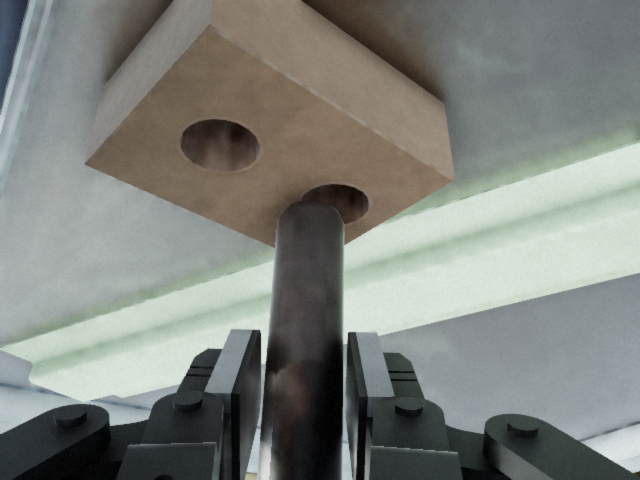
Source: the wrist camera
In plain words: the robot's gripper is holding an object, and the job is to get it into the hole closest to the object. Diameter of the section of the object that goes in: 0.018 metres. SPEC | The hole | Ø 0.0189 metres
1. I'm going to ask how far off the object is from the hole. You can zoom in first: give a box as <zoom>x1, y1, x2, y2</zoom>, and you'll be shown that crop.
<zoom>150, 170, 460, 480</zoom>
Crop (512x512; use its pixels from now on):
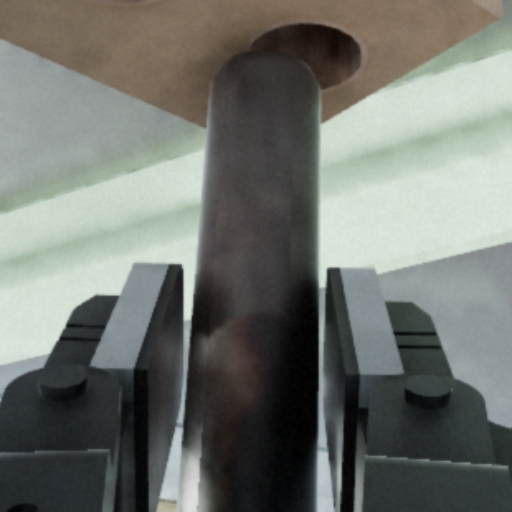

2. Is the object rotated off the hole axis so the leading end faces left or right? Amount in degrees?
2 deg right

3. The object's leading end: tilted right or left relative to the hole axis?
right

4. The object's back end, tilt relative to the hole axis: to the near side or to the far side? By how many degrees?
5 deg to the far side

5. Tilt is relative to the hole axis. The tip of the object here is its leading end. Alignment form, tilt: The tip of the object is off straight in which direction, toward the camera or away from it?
The tip is off straight by 5° toward the camera.

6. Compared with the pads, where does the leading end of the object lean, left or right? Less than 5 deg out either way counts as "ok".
ok

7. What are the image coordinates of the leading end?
[265, 74]

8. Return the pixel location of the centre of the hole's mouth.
[304, 58]

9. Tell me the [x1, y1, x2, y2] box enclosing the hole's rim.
[247, 23, 361, 90]

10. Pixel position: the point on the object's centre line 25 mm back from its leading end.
[259, 217]

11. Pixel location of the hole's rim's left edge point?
[246, 59]

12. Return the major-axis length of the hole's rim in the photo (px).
115

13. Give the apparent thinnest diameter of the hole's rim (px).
67

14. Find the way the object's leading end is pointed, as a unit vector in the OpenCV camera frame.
[0.03, -0.88, 0.47]

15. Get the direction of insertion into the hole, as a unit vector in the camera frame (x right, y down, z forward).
[0.00, -0.84, 0.54]

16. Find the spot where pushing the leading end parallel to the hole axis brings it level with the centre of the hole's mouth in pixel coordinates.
[266, 57]

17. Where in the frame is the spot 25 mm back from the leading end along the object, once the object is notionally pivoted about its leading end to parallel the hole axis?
[265, 211]

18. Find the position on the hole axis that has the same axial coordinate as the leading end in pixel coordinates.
[304, 75]
